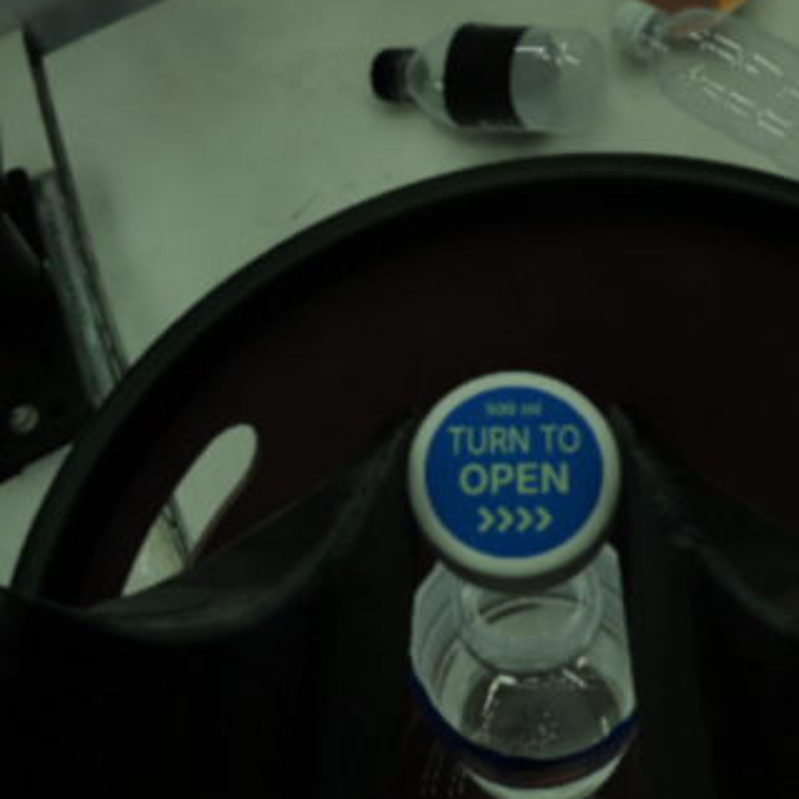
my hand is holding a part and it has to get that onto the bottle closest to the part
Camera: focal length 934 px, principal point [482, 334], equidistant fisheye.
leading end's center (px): [516, 494]
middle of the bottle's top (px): [525, 580]
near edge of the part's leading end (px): [528, 594]
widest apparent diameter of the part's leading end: 202 px
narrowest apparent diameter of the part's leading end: 195 px
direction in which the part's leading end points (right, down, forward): [0.06, 0.39, 0.92]
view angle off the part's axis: 13.3°
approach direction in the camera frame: [0.08, 0.54, 0.84]
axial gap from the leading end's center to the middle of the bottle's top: 35.7 mm
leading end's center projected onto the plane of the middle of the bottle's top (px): [525, 568]
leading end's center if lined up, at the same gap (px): [516, 508]
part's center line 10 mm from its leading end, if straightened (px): [513, 467]
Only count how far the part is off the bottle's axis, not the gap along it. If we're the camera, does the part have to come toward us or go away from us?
toward us
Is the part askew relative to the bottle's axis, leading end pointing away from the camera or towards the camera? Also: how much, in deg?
10.0° away
